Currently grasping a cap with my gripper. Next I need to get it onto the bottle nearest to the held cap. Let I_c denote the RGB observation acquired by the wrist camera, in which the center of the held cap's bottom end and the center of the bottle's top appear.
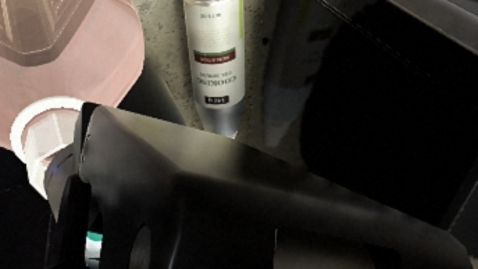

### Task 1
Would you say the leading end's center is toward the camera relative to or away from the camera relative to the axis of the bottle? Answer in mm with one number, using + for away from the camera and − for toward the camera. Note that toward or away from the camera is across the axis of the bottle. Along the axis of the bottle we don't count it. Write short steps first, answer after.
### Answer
Leading end at (94, 173), bottle at (68, 174)
Gap along the axis ≈ 8.8 mm
Pushed straight on, it lands at (88, 155)
Its miss has a component of 12.3 px toward the camera
Scale that way ≈ 2.31 px/mm
Offset = 12.3 / 2.31 = 5.3 mm
Final answer: -5.3
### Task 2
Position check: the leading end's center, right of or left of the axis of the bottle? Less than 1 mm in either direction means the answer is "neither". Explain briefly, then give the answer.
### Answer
Leading end at (94, 173), bottle at (68, 174)
Gap along the axis ≈ 8.8 mm
Pushed straight on, it lands at (88, 155)
Its miss has a component of 24.3 px right
Scale that way ≈ 3.12 px/mm
Offset = 24.3 / 3.12 = 7.8 mm
Final answer: right
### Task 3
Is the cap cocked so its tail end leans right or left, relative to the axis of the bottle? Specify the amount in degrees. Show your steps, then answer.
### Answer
Leading end at (94, 173)
10 mm back along its center line: (104, 196)
If it were straight, that would be at (101, 196)
The difference has a component of 3.1 px right
At about 3.45 px/mm, that's 3.1 / 3.45 = 0.9 mm
Its tail end leans asin(0.9 / 10) = 5° that way, so its leading end points left
Final answer: right, 5°
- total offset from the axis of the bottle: 9.4 mm
